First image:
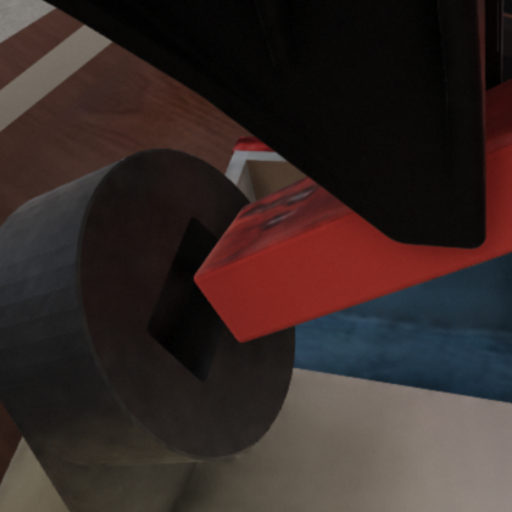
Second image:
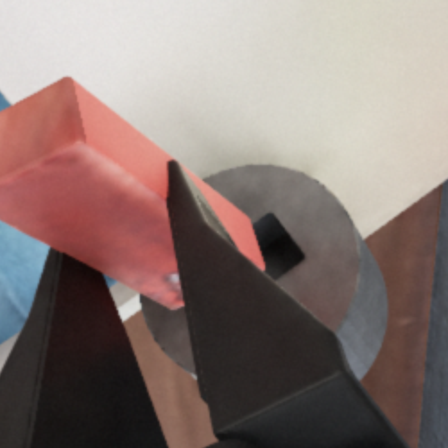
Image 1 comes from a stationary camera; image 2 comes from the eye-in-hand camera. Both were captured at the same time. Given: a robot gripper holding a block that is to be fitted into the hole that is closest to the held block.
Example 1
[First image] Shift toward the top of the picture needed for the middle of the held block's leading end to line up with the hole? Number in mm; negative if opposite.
-2.4
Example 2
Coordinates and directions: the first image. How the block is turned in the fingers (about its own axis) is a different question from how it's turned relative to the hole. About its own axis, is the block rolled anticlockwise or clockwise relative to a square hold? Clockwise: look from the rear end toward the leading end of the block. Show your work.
Across its leading end, its midline runs from x=215, y=240 to x=262, y=304
Square in the fingers, that would run from x=214, y=241 to x=263, y=302
So it's rolled about 5° clockwise
So: clockwise
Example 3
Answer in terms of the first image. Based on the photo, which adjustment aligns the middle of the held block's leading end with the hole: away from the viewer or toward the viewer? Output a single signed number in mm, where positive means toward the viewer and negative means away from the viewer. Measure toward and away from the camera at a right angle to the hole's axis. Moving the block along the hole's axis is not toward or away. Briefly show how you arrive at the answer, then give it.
The first image: leading end at x=239, y=272, hole at x=198, y=296
The second image: leading end at x=211, y=264, hole at x=243, y=266
Let g be the gap along the axis, d the offset away from the first image's camera, and s the offset downward in the first image
s ≈ -2.4 mm
In the first image it looks 8.7 mm out along the axis: 0.76 g + 0.65 d + 0.01 s = 8.7
In the second image it looks -5.9 mm across the axis (right is positive): -0.67 d + 0.75 s = -5.9
Solving: g = 6.2 mm, d = 6.1 mm
So: 6.1
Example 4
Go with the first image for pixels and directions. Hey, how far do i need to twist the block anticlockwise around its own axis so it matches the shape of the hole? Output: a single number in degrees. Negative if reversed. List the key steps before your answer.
Across its leading end, its midline runs from x=215, y=240 to x=262, y=304
Matched to the hole, that would run from x=212, y=247 to x=265, y=296
So it's rolled about 17° clockwise
So: 17
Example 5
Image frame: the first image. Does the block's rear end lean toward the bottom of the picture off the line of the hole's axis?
no
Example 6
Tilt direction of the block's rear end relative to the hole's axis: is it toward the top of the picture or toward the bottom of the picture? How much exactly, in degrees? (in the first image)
up, 6°
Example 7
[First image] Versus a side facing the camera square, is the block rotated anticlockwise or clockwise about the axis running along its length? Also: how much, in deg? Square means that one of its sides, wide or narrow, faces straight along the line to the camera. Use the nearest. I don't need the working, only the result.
anticlockwise, 21°
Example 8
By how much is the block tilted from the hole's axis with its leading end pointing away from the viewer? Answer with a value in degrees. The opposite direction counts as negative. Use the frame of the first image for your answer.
-3
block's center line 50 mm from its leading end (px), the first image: x=495, y=167
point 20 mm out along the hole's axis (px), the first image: x=283, y=275
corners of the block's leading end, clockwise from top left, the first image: x=240, y=205, x=284, y=266, x=238, y=347, x=187, y=279
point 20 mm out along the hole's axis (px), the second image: x=216, y=235
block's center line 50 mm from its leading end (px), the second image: x=112, y=200
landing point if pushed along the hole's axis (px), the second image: x=219, y=273
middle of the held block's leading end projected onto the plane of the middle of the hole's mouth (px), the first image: x=215, y=278
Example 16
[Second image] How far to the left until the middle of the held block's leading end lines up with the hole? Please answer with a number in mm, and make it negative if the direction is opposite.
-6.6
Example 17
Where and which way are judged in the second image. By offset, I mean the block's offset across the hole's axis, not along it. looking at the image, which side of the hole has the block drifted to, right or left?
left
